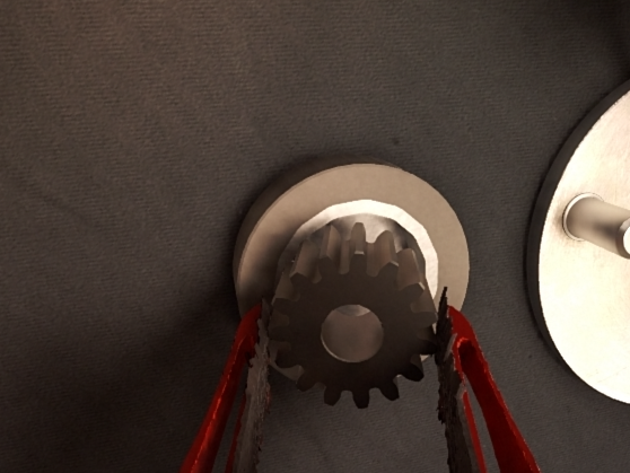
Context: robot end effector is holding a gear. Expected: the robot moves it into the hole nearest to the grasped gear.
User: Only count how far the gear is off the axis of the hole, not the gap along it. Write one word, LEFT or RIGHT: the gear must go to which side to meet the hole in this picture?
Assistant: RIGHT

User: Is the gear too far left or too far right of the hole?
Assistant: left

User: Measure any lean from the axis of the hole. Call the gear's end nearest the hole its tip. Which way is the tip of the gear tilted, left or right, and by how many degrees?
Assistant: Right, 16 degrees

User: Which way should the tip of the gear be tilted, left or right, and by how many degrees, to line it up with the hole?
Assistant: Left, 16 degrees

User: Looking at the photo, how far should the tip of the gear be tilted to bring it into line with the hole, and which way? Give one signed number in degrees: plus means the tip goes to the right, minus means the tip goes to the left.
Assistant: -16°
